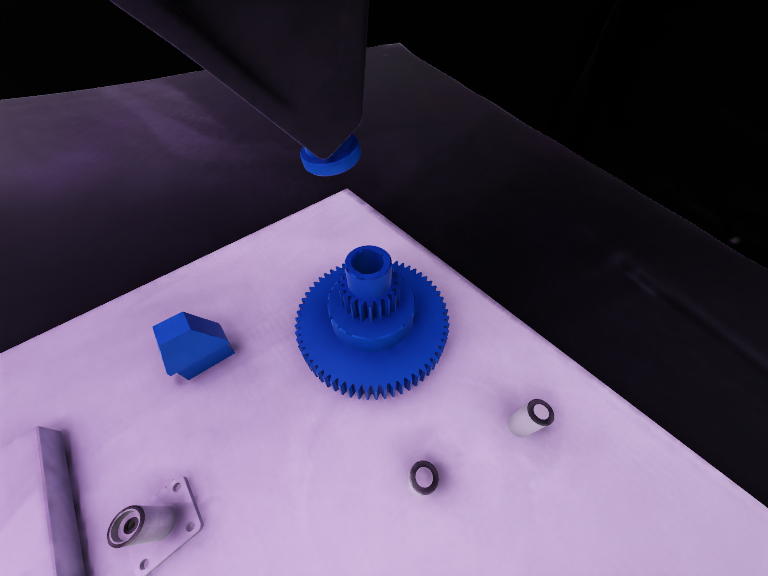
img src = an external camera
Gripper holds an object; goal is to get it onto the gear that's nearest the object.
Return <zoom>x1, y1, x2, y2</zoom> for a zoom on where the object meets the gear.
<zoom>270, 80, 520, 330</zoom>
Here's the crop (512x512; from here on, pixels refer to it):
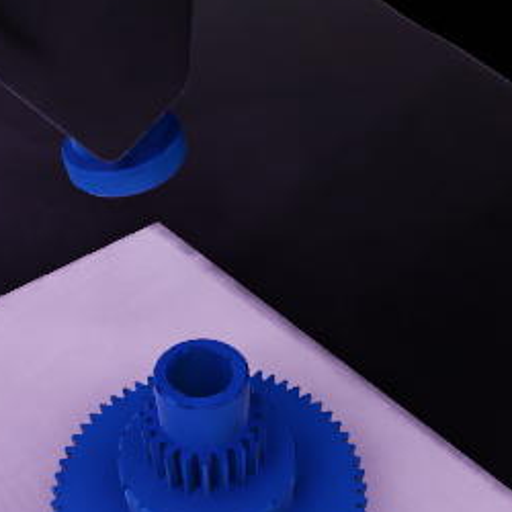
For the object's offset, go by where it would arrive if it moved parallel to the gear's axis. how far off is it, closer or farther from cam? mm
farther, 6.8 mm
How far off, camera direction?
6.8 mm too far from the camera.
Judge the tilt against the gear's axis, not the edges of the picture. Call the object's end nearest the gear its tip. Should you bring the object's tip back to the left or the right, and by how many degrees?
The left, 8°
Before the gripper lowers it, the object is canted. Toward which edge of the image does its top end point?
Left
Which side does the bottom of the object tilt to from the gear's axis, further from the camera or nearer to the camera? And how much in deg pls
Further, 2 degrees
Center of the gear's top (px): [200, 370]
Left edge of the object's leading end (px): [70, 174]
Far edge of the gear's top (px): [196, 336]
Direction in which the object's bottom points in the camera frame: [0.13, 0.56, 0.82]
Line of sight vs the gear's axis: 42 degrees
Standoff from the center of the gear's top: 31.1 mm
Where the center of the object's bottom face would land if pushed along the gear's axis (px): [156, 344]
